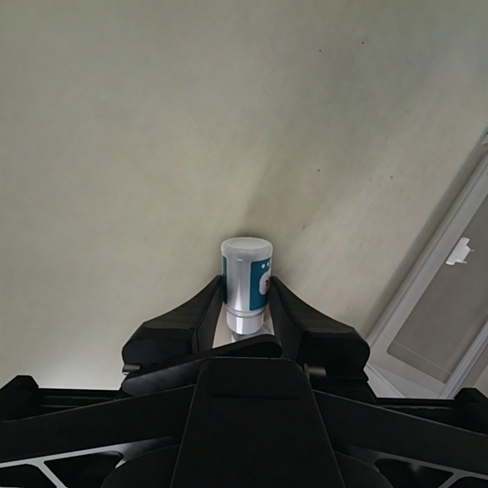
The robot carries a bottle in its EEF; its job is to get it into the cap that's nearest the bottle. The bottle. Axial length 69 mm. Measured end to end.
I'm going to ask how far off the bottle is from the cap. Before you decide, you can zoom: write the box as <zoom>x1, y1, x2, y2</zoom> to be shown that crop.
<zoom>150, 220, 330, 400</zoom>
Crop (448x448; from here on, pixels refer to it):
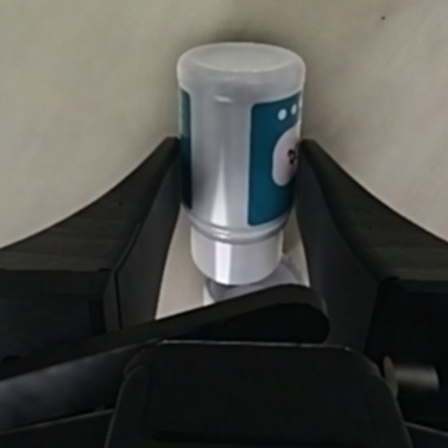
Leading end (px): (236, 246)
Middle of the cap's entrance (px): (254, 277)
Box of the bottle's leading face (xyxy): [191, 215, 281, 284]
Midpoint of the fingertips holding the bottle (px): (238, 160)
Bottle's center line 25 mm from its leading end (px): (238, 183)
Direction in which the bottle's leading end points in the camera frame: [-0.02, 0.96, 0.27]
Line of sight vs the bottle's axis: 47 degrees
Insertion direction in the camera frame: [-0.02, 0.99, 0.16]
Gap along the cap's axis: 13.3 mm
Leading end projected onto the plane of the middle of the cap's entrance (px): (235, 280)
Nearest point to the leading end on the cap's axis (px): (255, 243)

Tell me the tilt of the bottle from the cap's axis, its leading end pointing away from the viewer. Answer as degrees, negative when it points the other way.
7

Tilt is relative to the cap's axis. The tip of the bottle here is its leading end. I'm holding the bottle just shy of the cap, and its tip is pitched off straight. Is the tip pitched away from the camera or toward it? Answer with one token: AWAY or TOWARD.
AWAY

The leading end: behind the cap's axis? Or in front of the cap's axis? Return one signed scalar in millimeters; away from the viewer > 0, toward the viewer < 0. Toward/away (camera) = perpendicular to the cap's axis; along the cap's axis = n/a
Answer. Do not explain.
-1.8

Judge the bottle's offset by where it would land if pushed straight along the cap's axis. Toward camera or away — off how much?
1.8 mm toward the camera.

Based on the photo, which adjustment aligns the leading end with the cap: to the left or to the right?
Right

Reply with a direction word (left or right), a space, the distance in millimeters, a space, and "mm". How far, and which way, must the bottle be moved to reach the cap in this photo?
right 6.7 mm
